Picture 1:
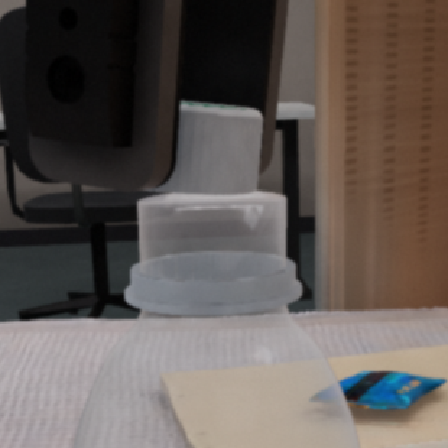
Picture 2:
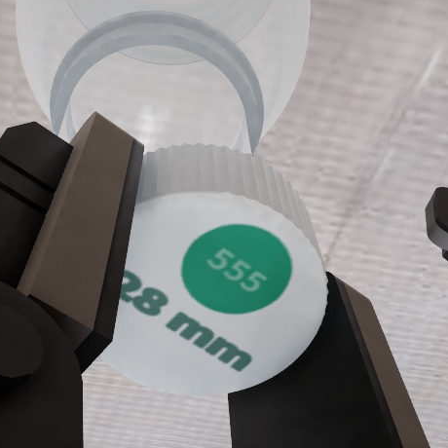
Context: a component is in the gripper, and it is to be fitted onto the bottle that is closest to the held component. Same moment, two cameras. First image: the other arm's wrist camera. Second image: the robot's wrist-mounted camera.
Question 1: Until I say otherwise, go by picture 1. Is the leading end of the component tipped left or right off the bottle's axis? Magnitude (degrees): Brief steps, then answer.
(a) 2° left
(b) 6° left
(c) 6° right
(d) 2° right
Leading end at (164, 183)
10 mm back along its center line: (168, 120)
If it were straight, that would be at (161, 120)
The difference has a component of 7.0 px right
At about 6.11 px/mm, that's 7.0 / 6.11 = 1.1 mm
Its tail end leans asin(1.1 / 10) = 6° that way, so its leading end points left
Final answer: b
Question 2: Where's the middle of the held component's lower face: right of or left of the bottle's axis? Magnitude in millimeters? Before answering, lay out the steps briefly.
Leading end at (164, 183), bottle at (212, 199)
Gap along the axis ≈ 3.8 mm
Pushed straight on, it lands at (166, 206)
Its miss has a component of 46.2 px left
Scale that way ≈ 5.83 px/mm
Offset = 46.2 / 5.83 = 7.9 mm
Final answer: left, 7.9 mm
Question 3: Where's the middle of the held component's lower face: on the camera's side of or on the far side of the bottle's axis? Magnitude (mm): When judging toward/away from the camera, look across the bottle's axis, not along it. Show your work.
Picture 1: leading end at (164, 183), bottle at (212, 199)
Picture 2: leading end at (196, 247), bottle at (153, 175)
Let g be the gap along the axis, d the offset away from picture 1's camera, and s the offset to the right in picture 1
s ≈ -7.9 mm
In picture 1 it looks 2.9 mm out along the axis: 0.99 g + 0.12 d = 2.9
In picture 2 it looks 6.7 mm across the axis (right is positive): -1.0 d + 0.05 s = 6.7
Solving: g = 3.8 mm, d = -7.1 mm
Final answer: camera's side, 7.1 mm
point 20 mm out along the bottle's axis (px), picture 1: (207, 78)
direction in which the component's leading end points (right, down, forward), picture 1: [-0.09, 0.94, 0.33]
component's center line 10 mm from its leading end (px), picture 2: (196, 293)
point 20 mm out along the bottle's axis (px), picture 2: (142, 281)
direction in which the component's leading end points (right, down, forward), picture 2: [0.01, -0.51, 0.86]
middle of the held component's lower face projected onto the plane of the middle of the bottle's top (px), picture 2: (196, 229)
